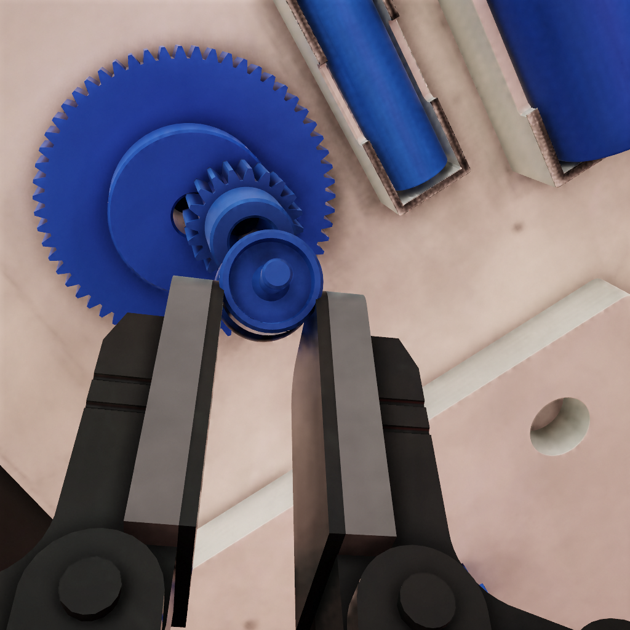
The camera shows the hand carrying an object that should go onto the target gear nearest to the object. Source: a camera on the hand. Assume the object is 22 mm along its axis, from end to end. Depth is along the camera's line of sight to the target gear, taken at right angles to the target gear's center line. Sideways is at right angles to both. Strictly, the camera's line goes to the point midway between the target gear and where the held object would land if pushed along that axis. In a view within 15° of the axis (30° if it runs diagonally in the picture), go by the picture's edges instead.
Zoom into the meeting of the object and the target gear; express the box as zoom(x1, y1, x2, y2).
zoom(0, 120, 380, 500)
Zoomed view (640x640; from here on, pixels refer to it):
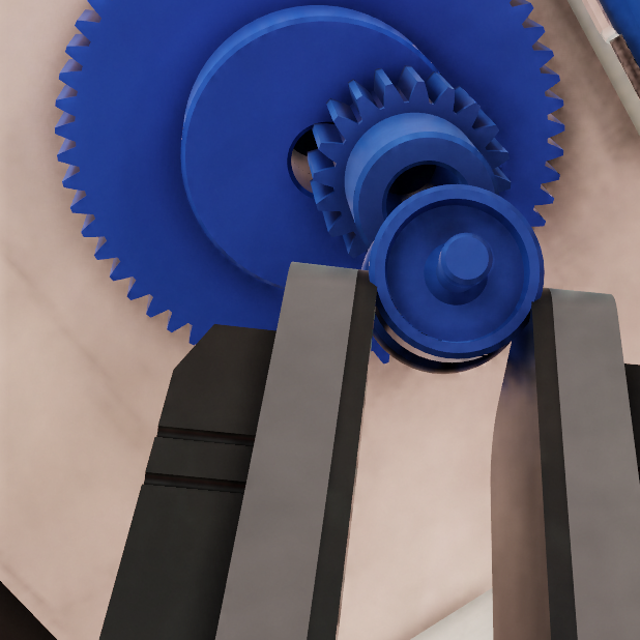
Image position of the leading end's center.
(442, 291)
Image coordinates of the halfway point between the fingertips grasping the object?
(436, 422)
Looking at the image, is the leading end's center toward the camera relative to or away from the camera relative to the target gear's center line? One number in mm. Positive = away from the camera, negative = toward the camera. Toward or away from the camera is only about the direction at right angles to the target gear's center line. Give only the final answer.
0.3
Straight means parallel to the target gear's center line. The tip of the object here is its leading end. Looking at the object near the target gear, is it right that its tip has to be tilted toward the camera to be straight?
Yes
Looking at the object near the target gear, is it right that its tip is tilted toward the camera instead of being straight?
No
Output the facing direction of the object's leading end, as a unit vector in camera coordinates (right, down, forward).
[-0.15, 0.07, 0.99]
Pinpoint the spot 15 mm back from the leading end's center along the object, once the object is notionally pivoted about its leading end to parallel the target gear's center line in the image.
(475, 356)
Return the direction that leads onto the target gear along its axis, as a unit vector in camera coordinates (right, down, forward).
[-0.23, -0.35, 0.91]
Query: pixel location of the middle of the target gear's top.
(427, 205)
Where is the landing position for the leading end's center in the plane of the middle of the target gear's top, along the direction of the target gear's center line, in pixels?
(407, 219)
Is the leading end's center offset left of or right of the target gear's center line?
Left
